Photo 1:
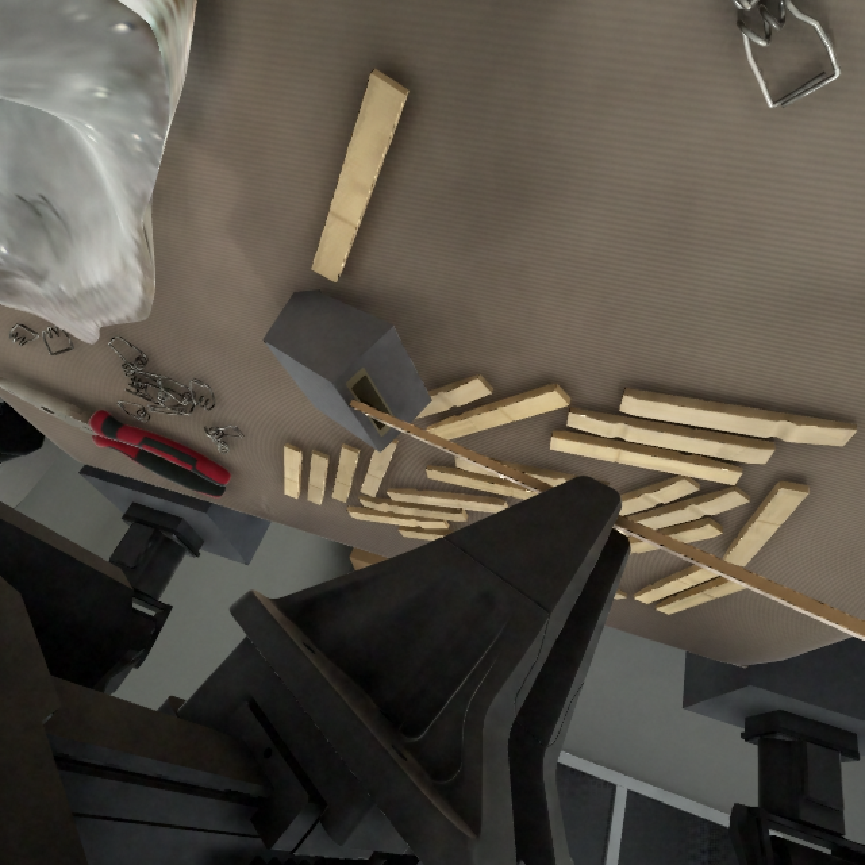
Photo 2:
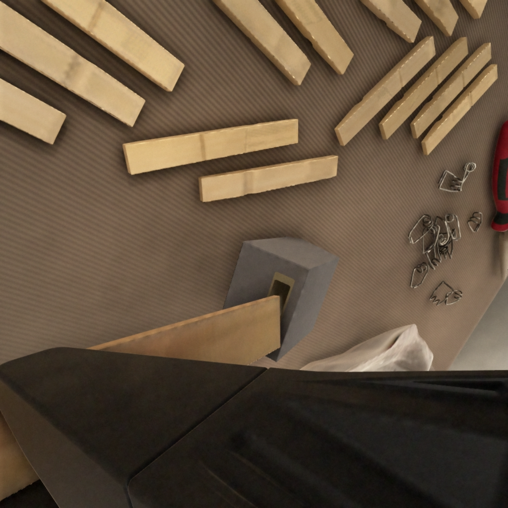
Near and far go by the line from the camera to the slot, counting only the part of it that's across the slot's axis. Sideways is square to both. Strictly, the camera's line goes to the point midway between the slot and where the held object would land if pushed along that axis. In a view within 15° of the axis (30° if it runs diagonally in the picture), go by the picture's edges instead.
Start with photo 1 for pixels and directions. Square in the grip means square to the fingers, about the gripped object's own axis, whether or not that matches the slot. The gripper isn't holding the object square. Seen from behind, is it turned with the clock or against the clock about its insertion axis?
It's turned against the clock.

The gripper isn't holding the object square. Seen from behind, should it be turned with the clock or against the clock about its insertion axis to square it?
It should be turned with the clock.

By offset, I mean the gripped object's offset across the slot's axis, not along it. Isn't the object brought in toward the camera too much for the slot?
Yes

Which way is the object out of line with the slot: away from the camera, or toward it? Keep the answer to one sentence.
It is out of line toward the camera.

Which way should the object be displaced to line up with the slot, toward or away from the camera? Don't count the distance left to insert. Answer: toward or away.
away

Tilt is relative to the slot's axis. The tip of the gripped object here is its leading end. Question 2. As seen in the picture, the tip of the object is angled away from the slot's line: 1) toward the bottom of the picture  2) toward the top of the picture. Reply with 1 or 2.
1

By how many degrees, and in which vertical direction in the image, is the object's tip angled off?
6.0° down

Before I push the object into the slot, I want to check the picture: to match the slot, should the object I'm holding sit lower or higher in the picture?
higher

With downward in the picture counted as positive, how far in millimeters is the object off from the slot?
+3.0 mm

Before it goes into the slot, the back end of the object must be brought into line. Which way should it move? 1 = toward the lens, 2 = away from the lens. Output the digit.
1

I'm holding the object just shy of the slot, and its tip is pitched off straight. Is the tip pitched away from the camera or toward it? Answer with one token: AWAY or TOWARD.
TOWARD

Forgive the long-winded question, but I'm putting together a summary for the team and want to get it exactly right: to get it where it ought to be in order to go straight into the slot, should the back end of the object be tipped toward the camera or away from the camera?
Toward

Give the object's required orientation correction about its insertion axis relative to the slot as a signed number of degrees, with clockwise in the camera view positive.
21.3°
